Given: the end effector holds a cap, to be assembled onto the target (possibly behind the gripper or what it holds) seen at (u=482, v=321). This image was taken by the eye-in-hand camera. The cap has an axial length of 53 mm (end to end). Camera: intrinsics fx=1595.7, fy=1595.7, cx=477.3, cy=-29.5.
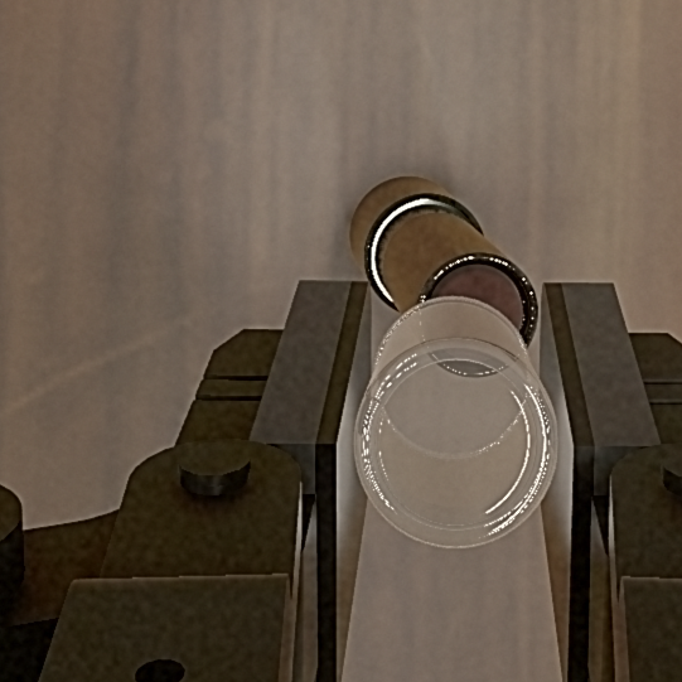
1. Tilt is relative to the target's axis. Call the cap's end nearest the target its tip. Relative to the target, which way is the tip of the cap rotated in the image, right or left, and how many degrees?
Right, 9.5 degrees
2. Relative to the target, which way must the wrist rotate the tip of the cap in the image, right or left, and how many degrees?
Left, 9.5 degrees
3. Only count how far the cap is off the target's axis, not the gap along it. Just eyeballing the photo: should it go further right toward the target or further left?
It should go further right.
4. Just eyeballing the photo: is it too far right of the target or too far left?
It's too far left.
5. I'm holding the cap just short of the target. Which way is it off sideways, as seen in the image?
Left.
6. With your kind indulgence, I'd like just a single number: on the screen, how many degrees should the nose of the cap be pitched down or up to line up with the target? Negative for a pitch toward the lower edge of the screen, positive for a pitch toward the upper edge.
+8.7°
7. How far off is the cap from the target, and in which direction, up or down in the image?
5.6 mm down
